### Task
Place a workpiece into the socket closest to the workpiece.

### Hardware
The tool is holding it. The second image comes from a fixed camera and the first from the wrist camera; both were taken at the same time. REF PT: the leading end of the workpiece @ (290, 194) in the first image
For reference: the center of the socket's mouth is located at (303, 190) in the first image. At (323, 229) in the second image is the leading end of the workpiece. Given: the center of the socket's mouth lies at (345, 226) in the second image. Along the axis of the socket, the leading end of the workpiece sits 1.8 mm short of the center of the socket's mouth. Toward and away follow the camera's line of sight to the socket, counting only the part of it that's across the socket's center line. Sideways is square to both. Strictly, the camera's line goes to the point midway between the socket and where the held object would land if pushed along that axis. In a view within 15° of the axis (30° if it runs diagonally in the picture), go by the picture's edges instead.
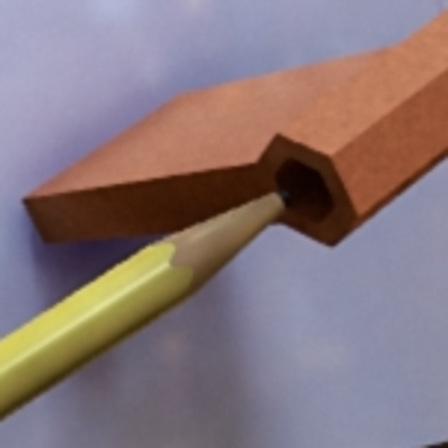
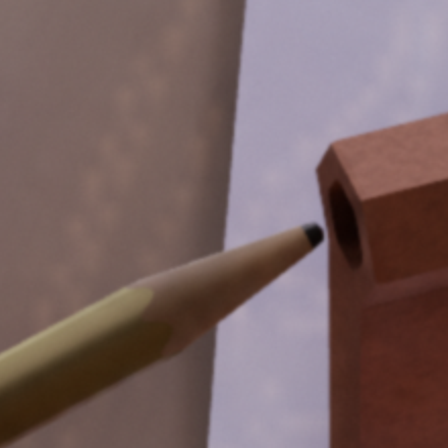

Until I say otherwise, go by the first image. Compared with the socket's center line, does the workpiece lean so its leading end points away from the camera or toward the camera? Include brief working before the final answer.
If it were straight, the workpiece would be seen about 52° from end-on
It's seen about 70° from end-on
Its tail end leans 70 - 52 = 18° away from the camera, so its leading end points toward the camera
So: Toward
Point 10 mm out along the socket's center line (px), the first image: (246, 233)
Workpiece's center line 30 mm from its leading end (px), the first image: (72, 335)
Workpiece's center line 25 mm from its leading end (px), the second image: (67, 366)
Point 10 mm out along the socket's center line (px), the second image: (235, 253)
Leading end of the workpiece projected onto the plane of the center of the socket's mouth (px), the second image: (343, 223)
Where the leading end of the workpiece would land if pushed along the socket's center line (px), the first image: (300, 186)
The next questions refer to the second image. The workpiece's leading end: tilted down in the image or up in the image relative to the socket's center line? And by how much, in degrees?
Up, 14°
